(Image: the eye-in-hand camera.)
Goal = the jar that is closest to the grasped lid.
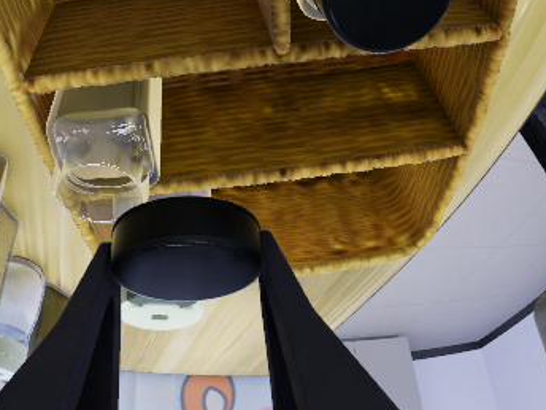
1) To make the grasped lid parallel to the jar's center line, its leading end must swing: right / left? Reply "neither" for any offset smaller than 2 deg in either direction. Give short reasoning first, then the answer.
Leading end at x=186, y=235
10 mm back along its center line: x=186, y=266
If it were straight, that would be at x=186, y=264
The difference has a component of 0.3 px right
At about 3.54 px/mm, that's 0.3 / 3.54 = 0.1 mm
Its rear end leans asin(0.1 / 10) = 1° that way, so its leading end points left
=> neither
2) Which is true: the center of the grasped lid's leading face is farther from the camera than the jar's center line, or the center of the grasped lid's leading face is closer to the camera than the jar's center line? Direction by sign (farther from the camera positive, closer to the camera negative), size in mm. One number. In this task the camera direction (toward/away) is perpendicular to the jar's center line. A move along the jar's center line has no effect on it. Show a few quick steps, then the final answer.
Leading end at x=186, y=235, jar at x=98, y=196
Gap along the axis ≈ 32.3 mm
Pushed straight on, it lands at x=183, y=156
Its miss has a component of 44.9 px closer to the camera
Scale that way ≈ 1.83 px/mm
Offset = 44.9 / 1.83 = 24.5 mm
=> -24.5
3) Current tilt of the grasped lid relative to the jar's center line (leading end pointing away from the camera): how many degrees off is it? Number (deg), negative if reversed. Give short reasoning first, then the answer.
Leading end at x=186, y=235
10 mm back along its center line: x=186, y=266
If it were straight, that would be at x=186, y=264
The difference has a component of 1.8 px farther from the camera
At about 1.81 px/mm, that's 1.8 / 1.81 = 1.0 mm
Its rear end leans asin(1.0 / 10) = 6° that way, so its leading end points closer to the camera
=> -6
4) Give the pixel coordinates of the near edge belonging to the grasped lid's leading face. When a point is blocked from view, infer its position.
x=196, y=194
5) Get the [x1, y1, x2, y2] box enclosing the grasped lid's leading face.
[112, 194, 259, 266]
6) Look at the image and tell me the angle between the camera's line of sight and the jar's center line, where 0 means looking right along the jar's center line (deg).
52 deg
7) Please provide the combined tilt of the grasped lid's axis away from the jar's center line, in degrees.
6 deg
